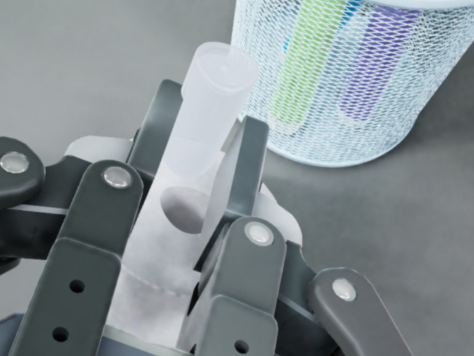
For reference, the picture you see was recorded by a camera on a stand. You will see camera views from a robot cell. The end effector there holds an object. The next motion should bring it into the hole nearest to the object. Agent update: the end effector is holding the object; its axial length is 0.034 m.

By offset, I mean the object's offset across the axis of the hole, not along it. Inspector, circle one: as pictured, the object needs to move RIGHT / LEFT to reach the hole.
Right

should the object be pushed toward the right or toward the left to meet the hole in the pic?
toward the right

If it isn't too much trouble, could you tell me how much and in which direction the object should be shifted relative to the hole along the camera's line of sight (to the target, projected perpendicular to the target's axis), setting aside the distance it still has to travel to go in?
2 mm toward the camera

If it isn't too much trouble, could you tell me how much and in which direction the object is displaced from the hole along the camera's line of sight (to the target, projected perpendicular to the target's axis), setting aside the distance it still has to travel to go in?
2 mm away from the camera

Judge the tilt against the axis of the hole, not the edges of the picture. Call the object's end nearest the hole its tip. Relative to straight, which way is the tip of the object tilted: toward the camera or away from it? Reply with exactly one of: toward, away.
away

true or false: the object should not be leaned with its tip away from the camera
true

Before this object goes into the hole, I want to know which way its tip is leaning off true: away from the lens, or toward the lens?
Away from the lens
